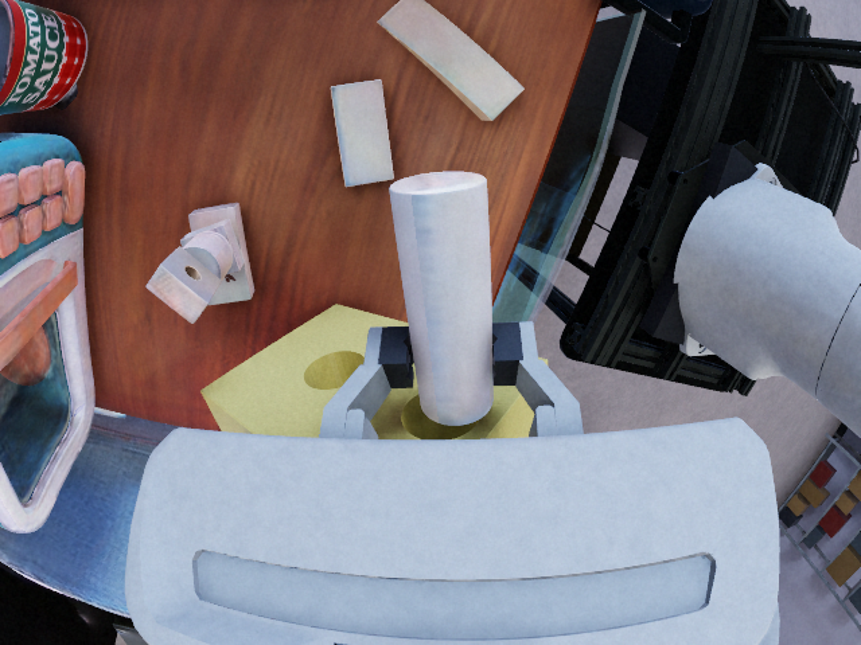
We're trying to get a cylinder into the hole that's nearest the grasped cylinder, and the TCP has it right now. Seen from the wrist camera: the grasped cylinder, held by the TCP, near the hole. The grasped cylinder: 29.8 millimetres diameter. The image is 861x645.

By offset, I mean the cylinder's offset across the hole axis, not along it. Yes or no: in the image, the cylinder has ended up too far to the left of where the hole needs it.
No
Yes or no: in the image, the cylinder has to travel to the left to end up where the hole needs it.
Yes
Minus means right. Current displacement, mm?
-7.1 mm
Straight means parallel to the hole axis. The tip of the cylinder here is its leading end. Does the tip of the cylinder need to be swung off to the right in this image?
Yes.
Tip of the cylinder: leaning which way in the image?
Left
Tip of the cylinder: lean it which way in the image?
Right
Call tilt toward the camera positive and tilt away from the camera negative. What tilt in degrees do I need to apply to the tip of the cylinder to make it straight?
+2.4°
